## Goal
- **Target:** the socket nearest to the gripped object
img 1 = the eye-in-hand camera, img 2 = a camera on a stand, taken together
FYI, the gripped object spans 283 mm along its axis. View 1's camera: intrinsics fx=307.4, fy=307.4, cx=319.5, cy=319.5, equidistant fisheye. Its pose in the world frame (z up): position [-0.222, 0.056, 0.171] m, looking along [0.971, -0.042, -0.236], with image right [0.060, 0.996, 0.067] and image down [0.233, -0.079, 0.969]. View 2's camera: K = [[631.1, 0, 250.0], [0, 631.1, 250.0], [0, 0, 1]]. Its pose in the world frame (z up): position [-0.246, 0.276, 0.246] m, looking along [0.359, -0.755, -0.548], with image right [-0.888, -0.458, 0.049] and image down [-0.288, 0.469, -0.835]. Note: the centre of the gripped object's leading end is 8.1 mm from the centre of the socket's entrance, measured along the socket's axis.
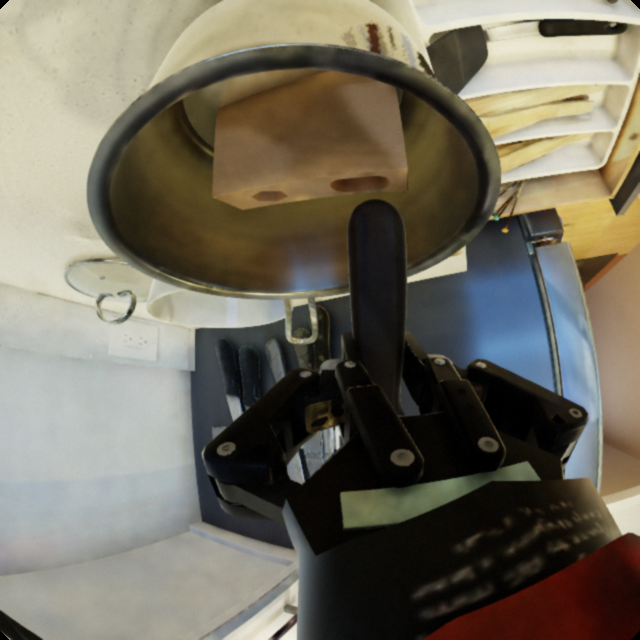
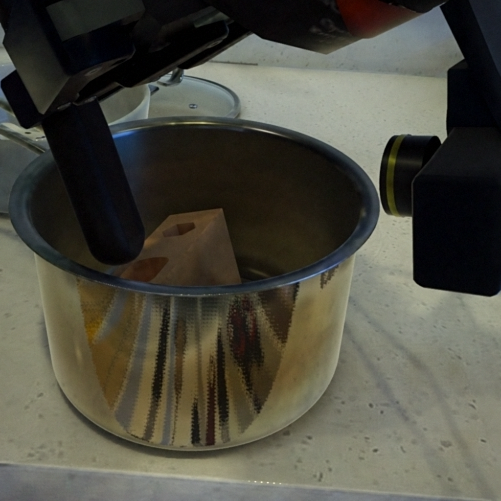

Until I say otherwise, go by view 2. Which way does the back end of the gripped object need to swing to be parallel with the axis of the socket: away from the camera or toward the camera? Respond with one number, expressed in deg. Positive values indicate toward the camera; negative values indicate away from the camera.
2.7

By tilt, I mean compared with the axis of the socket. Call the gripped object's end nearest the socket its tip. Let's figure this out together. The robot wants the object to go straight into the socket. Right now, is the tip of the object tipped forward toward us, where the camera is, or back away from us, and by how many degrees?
Forward toward us, 2.7 degrees.

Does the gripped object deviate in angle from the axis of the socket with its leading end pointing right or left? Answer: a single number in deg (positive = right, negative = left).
3.0

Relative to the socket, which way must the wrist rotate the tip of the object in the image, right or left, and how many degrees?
Left, 3.0 degrees

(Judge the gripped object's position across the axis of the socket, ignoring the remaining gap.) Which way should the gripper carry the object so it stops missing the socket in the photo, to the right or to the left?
It should carry it to the right.

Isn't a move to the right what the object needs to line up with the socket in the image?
Yes

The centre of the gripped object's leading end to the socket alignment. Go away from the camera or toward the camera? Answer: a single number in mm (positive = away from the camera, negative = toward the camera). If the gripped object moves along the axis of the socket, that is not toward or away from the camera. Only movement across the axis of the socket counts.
4.1

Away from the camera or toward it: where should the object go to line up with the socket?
Away from it
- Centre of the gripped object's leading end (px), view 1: (374, 199)
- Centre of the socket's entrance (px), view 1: (360, 184)
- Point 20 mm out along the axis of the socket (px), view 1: (362, 221)
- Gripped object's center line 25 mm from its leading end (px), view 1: (377, 247)
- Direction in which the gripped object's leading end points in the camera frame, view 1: [-0.05, -0.98, -0.17]
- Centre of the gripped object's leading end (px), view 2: (126, 262)
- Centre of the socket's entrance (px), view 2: (142, 271)
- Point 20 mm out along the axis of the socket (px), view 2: (129, 232)
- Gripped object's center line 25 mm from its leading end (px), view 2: (107, 213)
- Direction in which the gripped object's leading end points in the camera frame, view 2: [0.29, 0.90, 0.34]
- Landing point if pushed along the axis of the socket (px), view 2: (131, 277)
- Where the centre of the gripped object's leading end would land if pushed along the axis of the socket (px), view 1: (373, 184)
